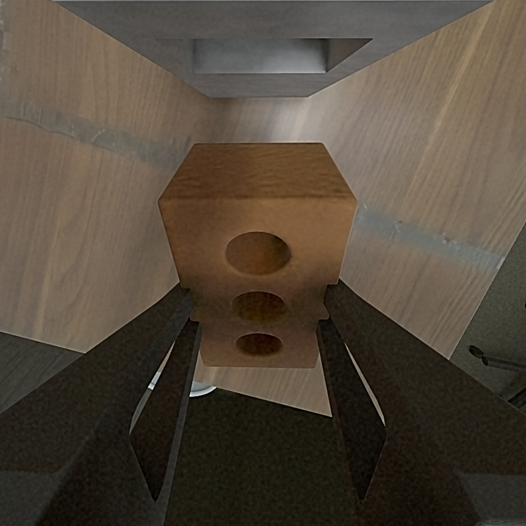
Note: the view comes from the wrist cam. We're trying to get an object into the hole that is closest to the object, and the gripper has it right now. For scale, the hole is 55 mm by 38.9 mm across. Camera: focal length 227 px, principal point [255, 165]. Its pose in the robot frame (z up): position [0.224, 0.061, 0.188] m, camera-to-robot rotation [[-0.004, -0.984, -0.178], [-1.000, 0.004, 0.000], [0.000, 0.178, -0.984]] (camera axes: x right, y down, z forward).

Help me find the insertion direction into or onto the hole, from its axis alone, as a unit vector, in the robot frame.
[1.00, 0.00, 0.00]
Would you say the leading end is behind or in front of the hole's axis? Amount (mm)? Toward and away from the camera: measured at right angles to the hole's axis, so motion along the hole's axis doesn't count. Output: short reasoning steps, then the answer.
Leading end at [257, 164], hole at [261, 60]
Gap along the axis ≈ 34.3 mm
Pushed straight in, it lands at [257, 55]
Its miss has a component of 5.1 px toward the viewer
Scale that way ≈ 0.9 px/mm
Offset = 5.1 / 0.9 = 5.7 mm
So: in front, 5.7 mm
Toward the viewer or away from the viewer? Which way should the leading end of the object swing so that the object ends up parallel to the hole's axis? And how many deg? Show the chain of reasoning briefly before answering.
If it were straight, the object would be seen about 100° from end-on
It's seen about 119° from end-on
Its rear end leans 119 - 100 = 19° away from the viewer, so its leading end points toward the viewer
So: away, 19 deg
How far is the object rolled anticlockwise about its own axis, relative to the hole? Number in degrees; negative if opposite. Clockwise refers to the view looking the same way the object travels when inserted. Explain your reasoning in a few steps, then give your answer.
Across its leading end, its midline runs from [177, 164] to [338, 164]
Matched to the hole, that would run from [177, 165] to [337, 163]
So it's rolled about 2° anticlockwise
So: 2
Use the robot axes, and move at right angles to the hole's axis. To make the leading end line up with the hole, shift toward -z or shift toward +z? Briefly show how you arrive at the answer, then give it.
Move to the right ≈ 1.5 mm, along [0.00, -1.00, 0.02]
Move away from the viewer ≈ 5.6 mm, along [0.00, -0.02, -1.00]
z: 1.5 × 0.02 + 5.6 × -1.0 = -5.6 mm
So: -z
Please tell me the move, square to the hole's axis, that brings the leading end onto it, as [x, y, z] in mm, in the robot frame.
[0.0, -1.6, -5.6]
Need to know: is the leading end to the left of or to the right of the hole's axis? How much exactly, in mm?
left, 1.5 mm
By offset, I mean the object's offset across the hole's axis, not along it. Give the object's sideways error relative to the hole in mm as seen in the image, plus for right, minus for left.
-1.5 mm
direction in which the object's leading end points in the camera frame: [-0.02, -0.87, -0.49]
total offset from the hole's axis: 5.8 mm
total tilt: 19 deg
